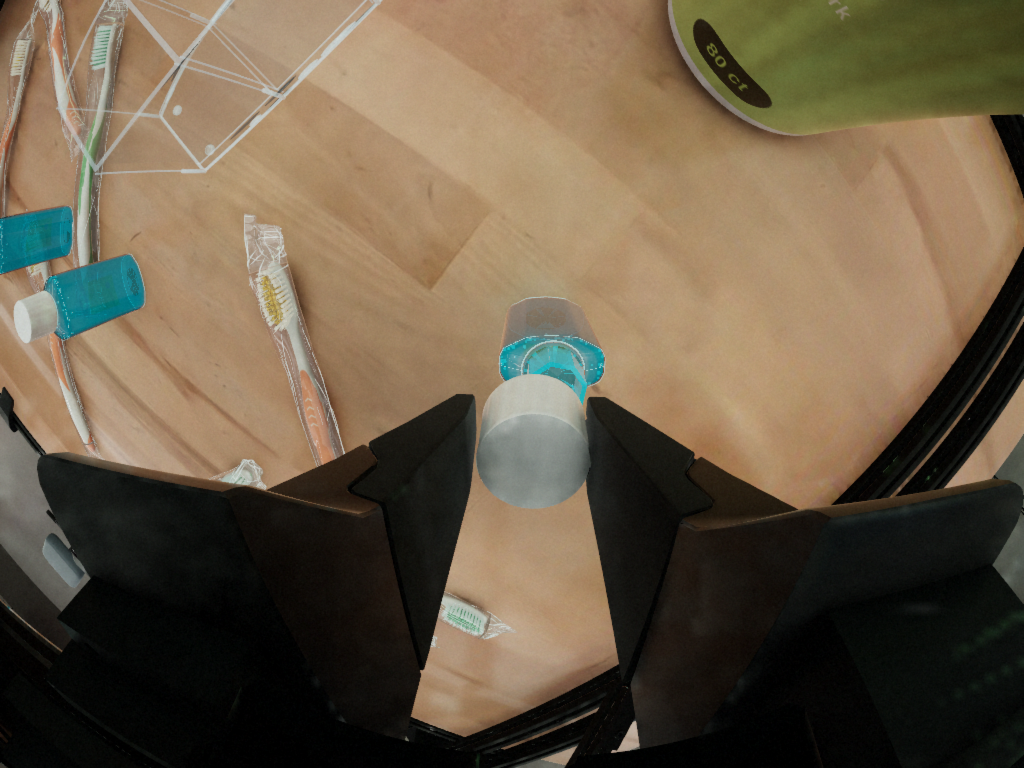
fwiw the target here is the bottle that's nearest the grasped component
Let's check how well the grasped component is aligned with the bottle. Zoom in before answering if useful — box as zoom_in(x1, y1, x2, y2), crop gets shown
zoom_in(430, 290, 640, 500)
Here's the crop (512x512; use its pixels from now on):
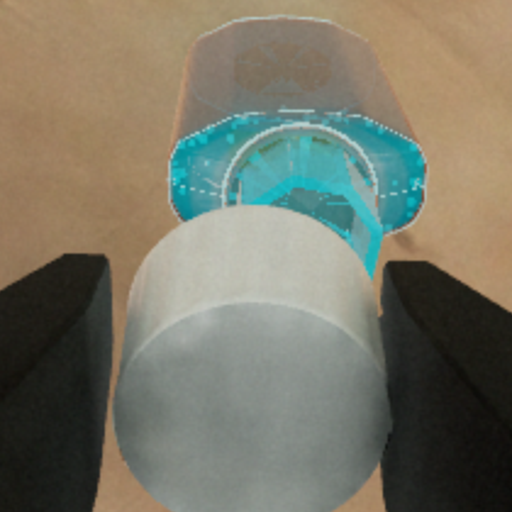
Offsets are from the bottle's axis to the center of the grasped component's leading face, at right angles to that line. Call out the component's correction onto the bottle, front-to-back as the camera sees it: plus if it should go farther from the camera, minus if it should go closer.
+5 mm
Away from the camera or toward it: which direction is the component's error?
Toward the camera.
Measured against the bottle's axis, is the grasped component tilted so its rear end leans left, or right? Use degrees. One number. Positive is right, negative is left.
0
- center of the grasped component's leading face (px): (252, 319)
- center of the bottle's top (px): (307, 246)
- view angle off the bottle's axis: 24°
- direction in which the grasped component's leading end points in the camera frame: [0.04, -0.38, 0.92]
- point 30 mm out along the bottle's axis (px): (324, 375)
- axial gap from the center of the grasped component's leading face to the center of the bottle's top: 27 mm
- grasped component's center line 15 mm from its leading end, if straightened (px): (253, 404)
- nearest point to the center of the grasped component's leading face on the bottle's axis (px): (322, 360)
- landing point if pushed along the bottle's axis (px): (250, 211)
